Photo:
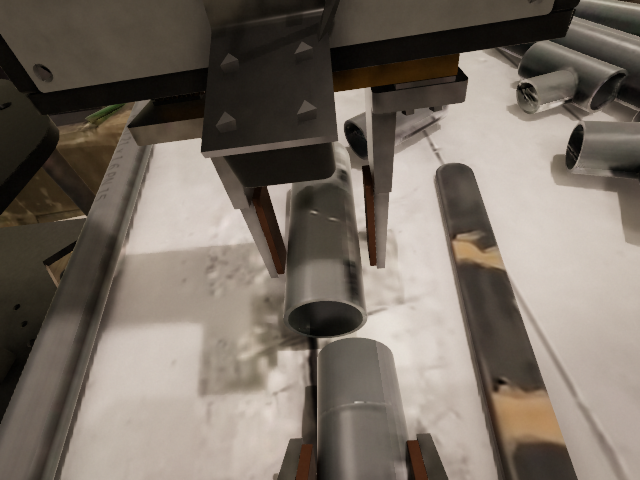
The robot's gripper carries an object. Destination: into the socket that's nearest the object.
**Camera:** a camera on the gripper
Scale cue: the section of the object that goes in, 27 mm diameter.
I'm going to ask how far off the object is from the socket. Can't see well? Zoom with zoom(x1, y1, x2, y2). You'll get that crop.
zoom(220, 180, 520, 480)
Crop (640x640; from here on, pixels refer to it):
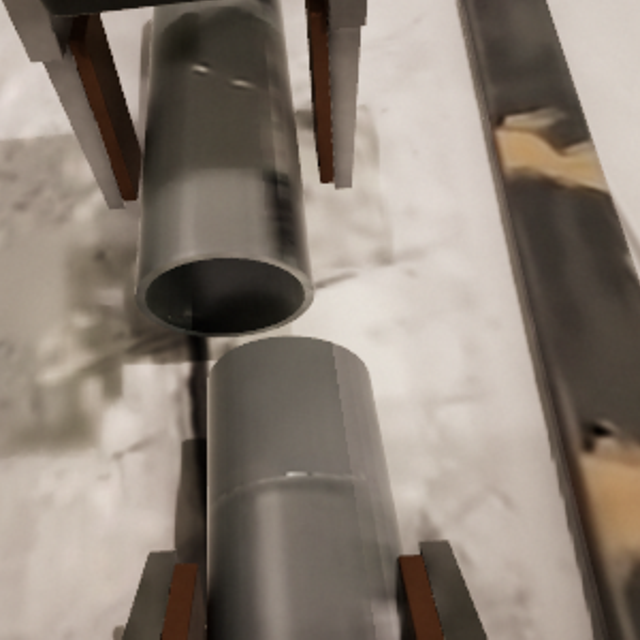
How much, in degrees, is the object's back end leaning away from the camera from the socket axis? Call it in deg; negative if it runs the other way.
-11.1
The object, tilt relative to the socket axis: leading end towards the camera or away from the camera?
away
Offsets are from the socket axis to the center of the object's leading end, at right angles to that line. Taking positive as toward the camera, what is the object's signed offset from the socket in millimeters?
+2.4 mm
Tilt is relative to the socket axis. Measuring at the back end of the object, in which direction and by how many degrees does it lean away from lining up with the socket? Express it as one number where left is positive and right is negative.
+1.6°
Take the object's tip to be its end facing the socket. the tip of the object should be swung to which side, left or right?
left
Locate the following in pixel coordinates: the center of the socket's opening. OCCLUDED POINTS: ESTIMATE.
(224, 296)
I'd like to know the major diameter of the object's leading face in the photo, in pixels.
163 px
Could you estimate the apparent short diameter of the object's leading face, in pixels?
91 px
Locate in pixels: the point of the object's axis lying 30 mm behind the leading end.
(300, 584)
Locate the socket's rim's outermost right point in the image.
(305, 293)
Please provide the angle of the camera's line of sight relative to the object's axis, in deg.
58.0°
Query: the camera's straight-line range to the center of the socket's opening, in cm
14.0 cm
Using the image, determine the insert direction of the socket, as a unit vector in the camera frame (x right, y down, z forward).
[-0.01, -0.77, 0.64]
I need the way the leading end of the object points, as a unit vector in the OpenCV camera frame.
[0.03, -0.63, 0.78]
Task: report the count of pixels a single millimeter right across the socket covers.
5.4
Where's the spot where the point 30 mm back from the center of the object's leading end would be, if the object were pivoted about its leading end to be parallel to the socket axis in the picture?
(306, 596)
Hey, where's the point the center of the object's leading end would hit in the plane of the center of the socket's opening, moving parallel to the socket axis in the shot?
(280, 287)
